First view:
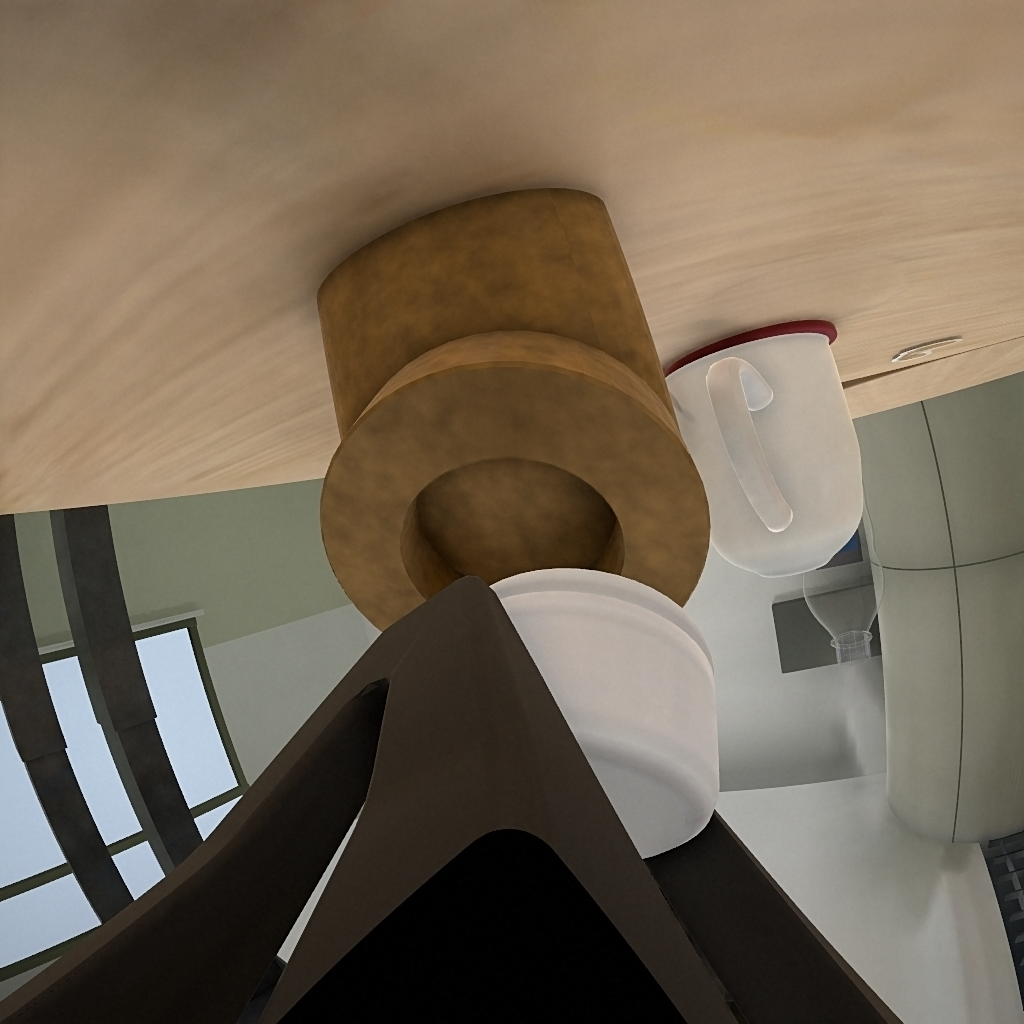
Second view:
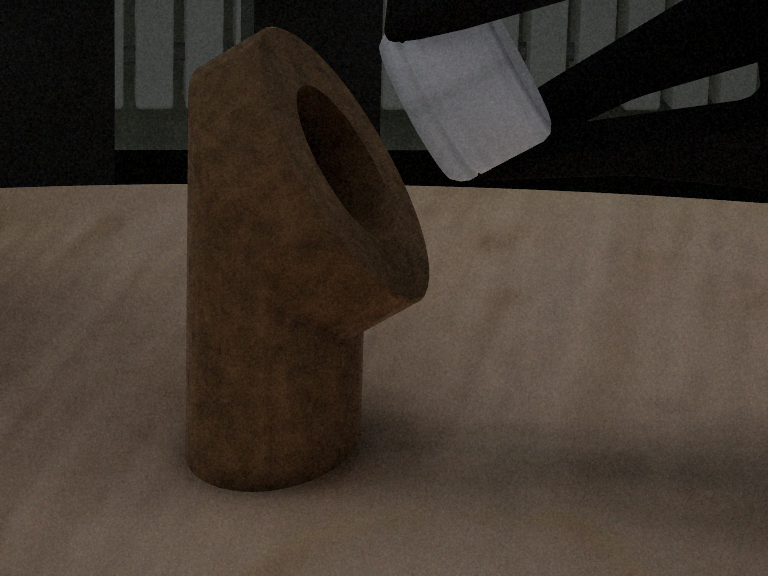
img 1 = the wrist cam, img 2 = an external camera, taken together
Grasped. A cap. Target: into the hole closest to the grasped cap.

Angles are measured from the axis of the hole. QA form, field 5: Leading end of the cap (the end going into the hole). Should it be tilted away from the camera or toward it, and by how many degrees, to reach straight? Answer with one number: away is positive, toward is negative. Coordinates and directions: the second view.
8.4°
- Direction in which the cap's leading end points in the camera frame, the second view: [-0.87, 0.46, 0.15]
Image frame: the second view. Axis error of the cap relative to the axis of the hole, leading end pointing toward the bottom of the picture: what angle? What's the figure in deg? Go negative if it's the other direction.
-1.4
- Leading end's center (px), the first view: (579, 657)
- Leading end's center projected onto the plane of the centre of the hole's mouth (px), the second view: (329, 161)
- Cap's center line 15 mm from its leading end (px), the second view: (484, 75)
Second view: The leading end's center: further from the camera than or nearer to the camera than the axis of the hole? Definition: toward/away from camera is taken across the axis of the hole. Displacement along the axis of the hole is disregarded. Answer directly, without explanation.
Nearer
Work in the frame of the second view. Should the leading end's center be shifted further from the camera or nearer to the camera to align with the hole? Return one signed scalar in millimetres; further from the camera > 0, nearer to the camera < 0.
9.7
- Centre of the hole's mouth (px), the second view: (346, 162)
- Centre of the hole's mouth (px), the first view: (511, 558)
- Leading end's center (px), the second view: (415, 112)
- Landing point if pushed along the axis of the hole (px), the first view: (575, 557)
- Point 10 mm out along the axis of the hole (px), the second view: (389, 138)
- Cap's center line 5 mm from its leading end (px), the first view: (574, 689)
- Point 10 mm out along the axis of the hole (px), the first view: (506, 603)
